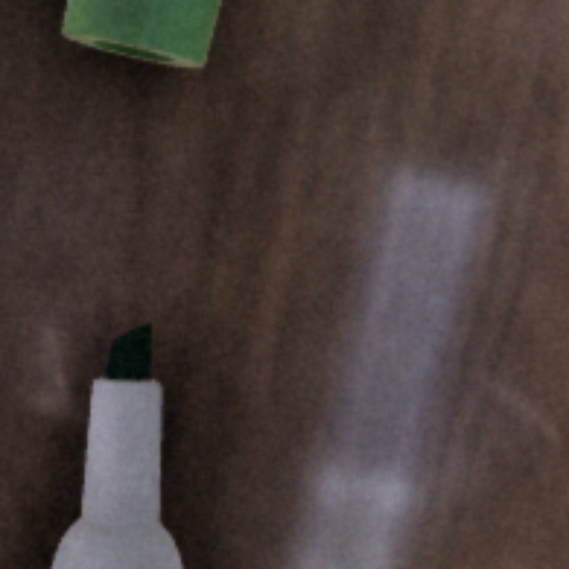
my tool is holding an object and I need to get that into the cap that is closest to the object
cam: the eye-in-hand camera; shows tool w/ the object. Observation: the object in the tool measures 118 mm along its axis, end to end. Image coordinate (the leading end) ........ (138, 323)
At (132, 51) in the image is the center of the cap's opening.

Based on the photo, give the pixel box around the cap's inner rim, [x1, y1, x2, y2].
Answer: [89, 40, 176, 61]

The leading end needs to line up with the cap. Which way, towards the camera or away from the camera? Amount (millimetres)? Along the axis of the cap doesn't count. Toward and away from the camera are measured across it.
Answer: Unclear from this view: somewhere between 9.0 mm towards and 6.0 mm away. A closer look or another angle would help.

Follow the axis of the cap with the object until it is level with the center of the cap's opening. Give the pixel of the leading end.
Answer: (197, 67)

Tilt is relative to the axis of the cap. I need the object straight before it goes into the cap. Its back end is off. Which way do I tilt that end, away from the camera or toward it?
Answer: Away from the camera.

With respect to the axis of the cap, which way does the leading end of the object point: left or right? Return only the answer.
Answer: Left

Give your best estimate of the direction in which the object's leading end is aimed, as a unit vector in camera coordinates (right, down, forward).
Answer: [0.05, -0.99, -0.15]

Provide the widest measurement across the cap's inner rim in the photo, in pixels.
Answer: 89

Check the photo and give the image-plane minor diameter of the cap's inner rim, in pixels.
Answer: 8
